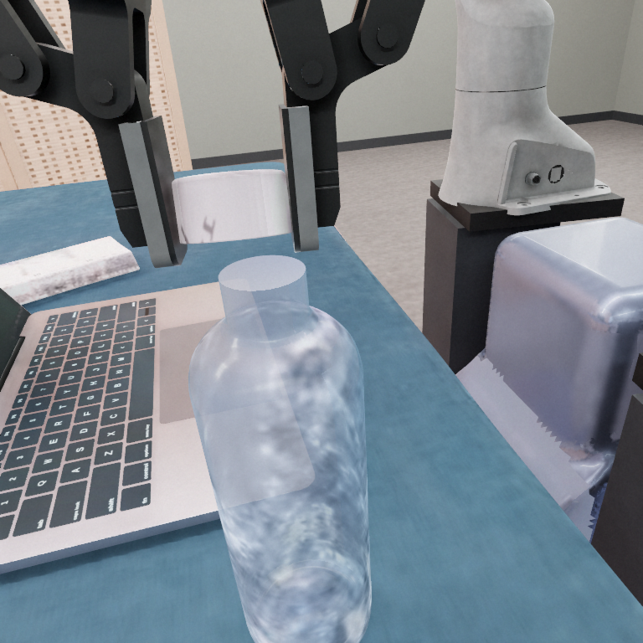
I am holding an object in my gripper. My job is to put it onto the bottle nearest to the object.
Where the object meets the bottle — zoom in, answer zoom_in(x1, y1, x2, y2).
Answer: zoom_in(160, 150, 350, 340)
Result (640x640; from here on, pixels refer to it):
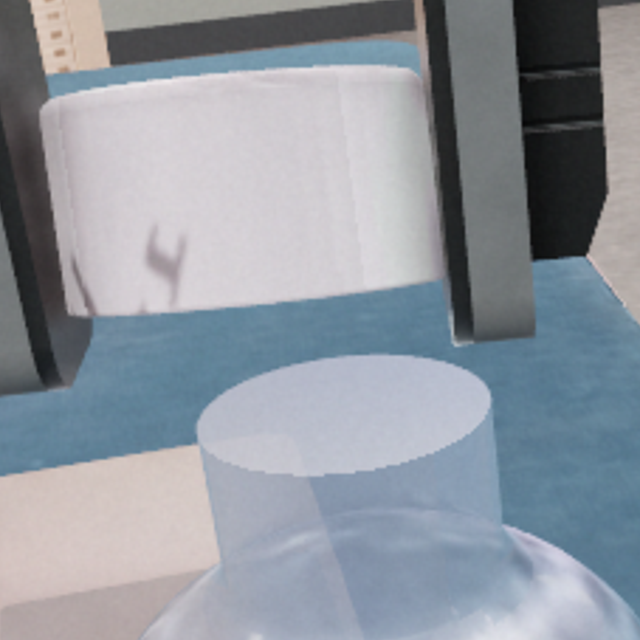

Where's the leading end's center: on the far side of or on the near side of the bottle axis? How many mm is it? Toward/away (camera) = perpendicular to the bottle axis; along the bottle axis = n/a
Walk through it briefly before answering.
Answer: Leading end at (260, 295), bottle at (344, 410)
Gap along the axis ≈ 10.9 mm
Pushed straight on, it lands at (277, 412)
Its miss has a component of 6.9 px to the far side
Scale that way ≈ 4.44 px/mm
Offset = 6.9 / 4.44 = 1.6 mm
Final answer: 1.6 mm to the far side

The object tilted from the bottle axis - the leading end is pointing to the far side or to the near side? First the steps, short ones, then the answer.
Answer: If it were straight, the object would be seen about 71° from end-on
It's seen about 88° from end-on
Its rear end leans 88 - 71 = 17° to the far side, so its leading end points to the near side
Final answer: Near side

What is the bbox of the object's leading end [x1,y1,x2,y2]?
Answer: [68, 275, 446, 317]

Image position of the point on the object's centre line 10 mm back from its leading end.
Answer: (245, 176)

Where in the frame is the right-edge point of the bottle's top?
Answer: (491, 392)

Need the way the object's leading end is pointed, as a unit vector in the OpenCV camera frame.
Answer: [0.09, 0.97, 0.21]
